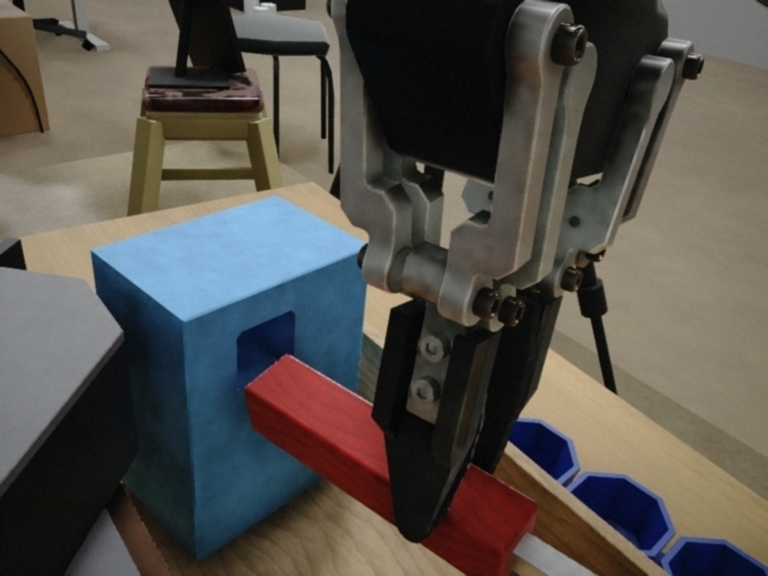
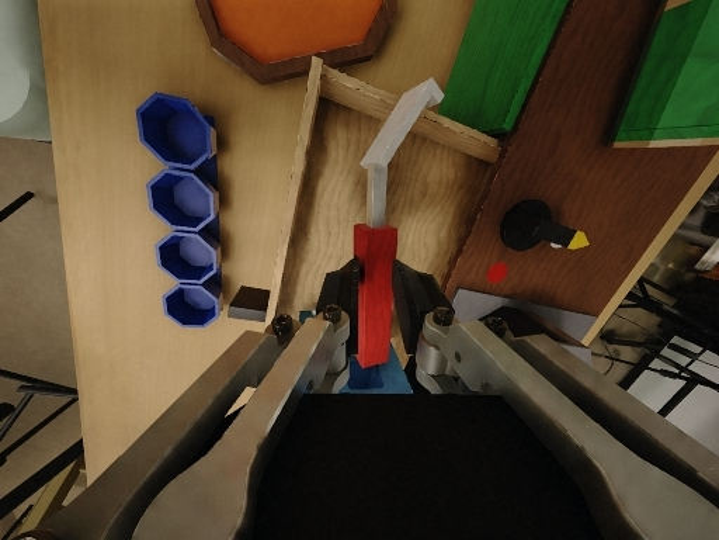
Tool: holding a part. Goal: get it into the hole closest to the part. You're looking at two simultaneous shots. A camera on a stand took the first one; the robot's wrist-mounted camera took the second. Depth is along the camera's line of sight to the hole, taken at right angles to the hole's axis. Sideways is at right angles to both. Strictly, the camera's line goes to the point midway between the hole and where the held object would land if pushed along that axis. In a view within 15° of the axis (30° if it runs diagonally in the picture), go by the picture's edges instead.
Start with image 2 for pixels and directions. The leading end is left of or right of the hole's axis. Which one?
Right
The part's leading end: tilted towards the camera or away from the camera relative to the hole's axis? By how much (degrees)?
1° away
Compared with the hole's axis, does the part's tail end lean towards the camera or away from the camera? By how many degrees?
1° towards
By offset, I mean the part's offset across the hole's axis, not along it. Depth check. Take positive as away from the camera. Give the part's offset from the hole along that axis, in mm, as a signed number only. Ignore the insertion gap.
+8.8
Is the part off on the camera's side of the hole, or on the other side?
the other side
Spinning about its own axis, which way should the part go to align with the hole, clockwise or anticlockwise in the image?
It should go clockwise.
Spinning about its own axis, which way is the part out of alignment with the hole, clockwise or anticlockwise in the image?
It's out anticlockwise.
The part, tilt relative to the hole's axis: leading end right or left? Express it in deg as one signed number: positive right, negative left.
6
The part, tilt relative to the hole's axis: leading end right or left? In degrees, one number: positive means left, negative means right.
-6
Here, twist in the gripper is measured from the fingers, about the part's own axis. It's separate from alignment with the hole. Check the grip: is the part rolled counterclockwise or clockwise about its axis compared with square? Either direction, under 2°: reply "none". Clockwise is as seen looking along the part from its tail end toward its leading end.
Counterclockwise
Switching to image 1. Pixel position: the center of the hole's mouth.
[266, 351]
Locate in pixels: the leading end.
[267, 389]
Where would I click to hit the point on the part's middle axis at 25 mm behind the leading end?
[333, 431]
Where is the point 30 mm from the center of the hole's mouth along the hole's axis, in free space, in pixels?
[337, 402]
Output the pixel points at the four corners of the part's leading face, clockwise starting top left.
[240, 387], [286, 349], [291, 391], [248, 429]
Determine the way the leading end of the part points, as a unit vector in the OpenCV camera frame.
[-0.79, -0.39, 0.47]
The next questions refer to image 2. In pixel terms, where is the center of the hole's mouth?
[363, 374]
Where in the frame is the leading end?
[370, 356]
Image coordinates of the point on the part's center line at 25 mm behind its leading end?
[371, 322]
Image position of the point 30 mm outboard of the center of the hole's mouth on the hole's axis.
[370, 333]
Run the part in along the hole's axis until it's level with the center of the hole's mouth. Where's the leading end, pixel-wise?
[368, 364]
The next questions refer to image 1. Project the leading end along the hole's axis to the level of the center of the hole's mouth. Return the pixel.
[253, 378]
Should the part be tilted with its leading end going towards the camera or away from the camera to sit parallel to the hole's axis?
Away
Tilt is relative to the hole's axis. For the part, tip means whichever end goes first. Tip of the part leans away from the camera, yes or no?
No
